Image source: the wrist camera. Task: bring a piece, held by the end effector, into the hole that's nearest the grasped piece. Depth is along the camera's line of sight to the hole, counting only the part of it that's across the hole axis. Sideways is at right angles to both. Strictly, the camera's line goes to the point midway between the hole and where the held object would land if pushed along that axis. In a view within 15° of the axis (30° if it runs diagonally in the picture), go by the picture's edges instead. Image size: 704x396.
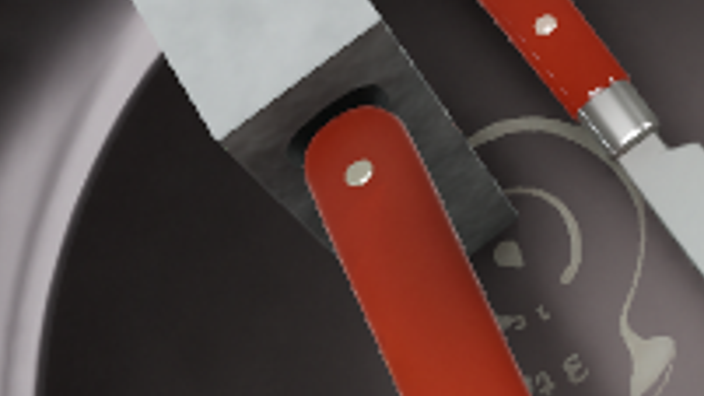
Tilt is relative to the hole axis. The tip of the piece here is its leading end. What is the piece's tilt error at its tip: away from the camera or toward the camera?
The tip is off by 7° away from the camera.

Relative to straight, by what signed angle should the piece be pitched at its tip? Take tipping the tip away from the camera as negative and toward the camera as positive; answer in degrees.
+7°

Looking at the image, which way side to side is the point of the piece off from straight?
Right

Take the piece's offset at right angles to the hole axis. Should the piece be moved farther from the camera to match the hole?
Yes

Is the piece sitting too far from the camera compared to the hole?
No

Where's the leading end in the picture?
(341, 122)

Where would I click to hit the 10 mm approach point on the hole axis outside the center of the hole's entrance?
(365, 167)

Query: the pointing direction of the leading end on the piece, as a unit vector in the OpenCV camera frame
[-0.34, -0.60, 0.72]

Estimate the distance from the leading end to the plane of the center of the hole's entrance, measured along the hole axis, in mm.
3 mm

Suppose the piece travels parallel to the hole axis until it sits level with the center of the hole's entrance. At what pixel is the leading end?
(334, 112)

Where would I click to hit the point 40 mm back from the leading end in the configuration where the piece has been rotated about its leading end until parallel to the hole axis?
(468, 303)
